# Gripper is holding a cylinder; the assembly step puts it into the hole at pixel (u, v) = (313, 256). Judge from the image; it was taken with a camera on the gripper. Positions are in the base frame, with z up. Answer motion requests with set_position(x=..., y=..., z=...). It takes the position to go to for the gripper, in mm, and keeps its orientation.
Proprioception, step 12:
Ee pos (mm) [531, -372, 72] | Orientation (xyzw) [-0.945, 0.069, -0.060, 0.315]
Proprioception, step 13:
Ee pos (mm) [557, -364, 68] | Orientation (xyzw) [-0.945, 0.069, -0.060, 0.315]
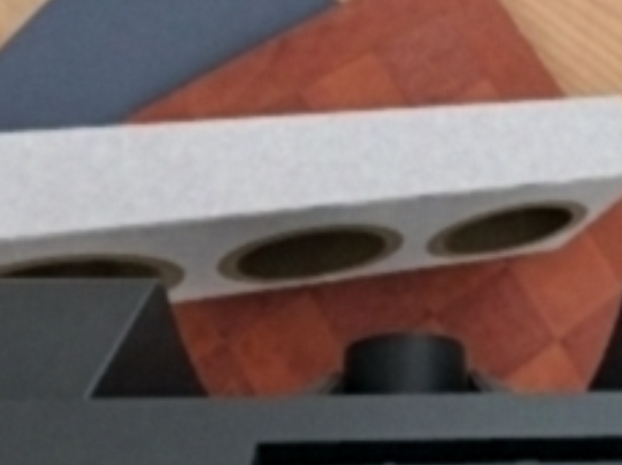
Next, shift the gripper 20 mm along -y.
set_position(x=557, y=-384, z=68)
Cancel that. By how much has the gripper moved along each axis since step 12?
[26, 8, -4]
